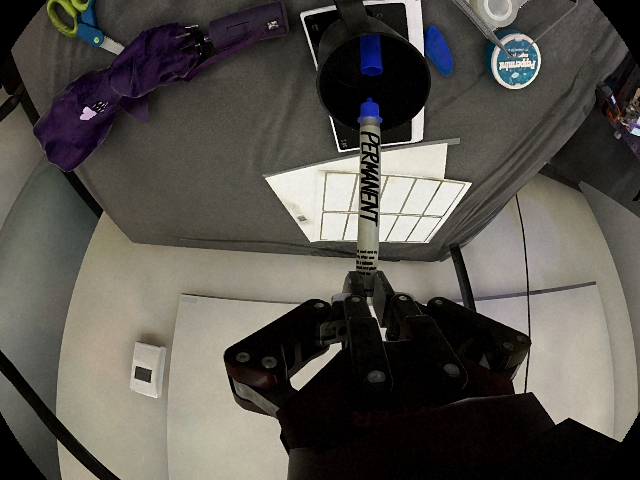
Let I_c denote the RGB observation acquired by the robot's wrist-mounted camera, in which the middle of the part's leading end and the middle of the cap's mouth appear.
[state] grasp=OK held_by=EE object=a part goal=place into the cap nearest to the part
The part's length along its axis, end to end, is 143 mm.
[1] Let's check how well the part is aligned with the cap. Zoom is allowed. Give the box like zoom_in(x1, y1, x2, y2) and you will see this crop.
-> zoom_in(280, 20, 420, 160)
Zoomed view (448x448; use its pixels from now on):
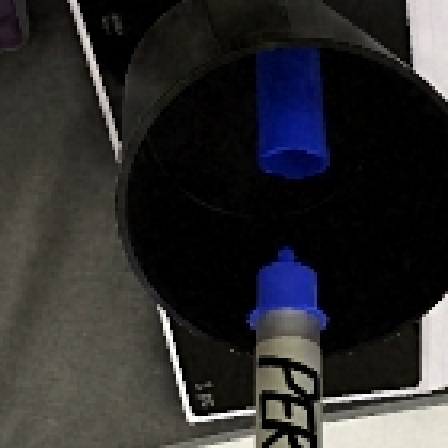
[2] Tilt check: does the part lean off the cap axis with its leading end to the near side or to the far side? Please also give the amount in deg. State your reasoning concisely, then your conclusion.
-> If it were straight, the part would be seen about 69° from end-on
It's seen about 59° from end-on
Its tail end leans 69 - 59 = 10° to the near side, so its leading end points to the far side
Answer: 10 degrees to the far side
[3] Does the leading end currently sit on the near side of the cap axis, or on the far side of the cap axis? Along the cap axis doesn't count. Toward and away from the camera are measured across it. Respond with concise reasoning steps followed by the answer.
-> Leading end at (286, 247), cap at (293, 163)
Gap along the axis ≈ 28.2 mm
Pushed straight in, it lands at (282, 145)
Its miss has a component of 17.9 px to the near side
Scale that way ≈ 1.77 px/mm
Offset = 17.9 / 1.77 = 10.1 mm
Answer: Near side
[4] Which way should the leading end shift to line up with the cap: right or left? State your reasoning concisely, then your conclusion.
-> Leading end at (286, 247), cap at (293, 163)
Gap along the axis ≈ 28.2 mm
Pushed straight in, it lands at (282, 145)
Its miss has a component of 10.0 px left
Scale that way ≈ 4.09 px/mm
Offset = 10.0 / 4.09 = 2.4 mm
Answer: Right
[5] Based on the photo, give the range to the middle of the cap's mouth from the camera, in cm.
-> 21.7 cm
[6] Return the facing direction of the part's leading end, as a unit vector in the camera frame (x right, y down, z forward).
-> [0.04, -1.00, -0.04]
